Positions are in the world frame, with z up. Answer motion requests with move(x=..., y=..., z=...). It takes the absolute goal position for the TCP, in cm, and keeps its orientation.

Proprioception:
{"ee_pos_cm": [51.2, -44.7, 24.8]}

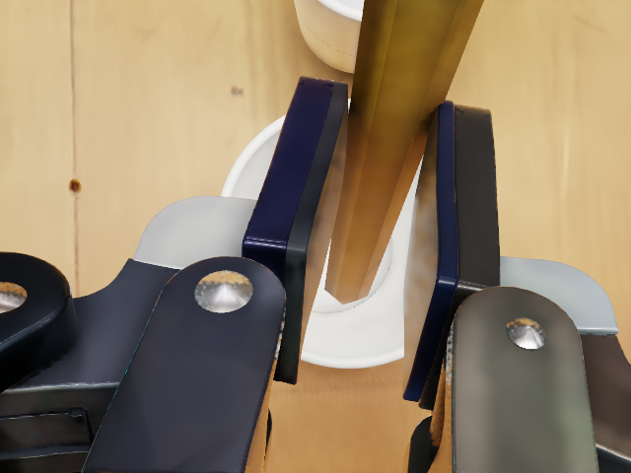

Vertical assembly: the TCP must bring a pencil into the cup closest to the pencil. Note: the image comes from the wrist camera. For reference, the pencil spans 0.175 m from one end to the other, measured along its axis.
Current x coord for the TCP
51.2
